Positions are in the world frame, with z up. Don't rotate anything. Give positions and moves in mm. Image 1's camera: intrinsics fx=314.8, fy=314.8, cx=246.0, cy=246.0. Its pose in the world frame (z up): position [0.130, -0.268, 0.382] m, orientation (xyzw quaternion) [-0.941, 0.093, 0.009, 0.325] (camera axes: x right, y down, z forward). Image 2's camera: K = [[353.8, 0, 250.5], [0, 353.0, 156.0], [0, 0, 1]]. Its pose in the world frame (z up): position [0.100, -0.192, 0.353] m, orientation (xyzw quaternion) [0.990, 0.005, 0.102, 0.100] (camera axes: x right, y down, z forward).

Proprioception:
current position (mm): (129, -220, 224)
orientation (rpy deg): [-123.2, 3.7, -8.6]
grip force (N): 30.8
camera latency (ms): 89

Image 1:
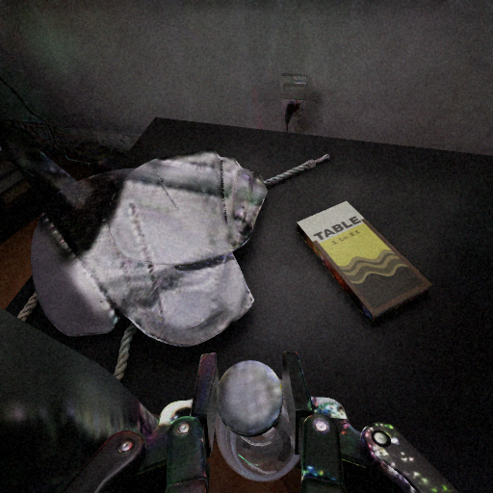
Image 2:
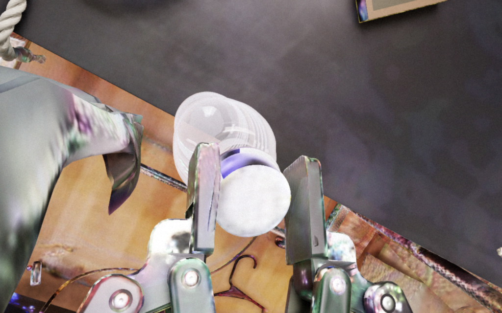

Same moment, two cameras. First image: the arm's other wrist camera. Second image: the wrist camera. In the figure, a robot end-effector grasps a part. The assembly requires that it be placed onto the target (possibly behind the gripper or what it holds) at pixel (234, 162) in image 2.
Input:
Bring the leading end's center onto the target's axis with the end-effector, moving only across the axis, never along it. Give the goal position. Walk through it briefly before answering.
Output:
Now at (129, -220, 224)
Move by (3, 0, 0)
x: 129 + 3 = 132
y: -220 + 0 = -220
z: 224 + 0 = 224
Final answer: (132, -220, 224)
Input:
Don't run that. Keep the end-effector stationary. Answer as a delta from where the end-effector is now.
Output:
(0, 0, 0)
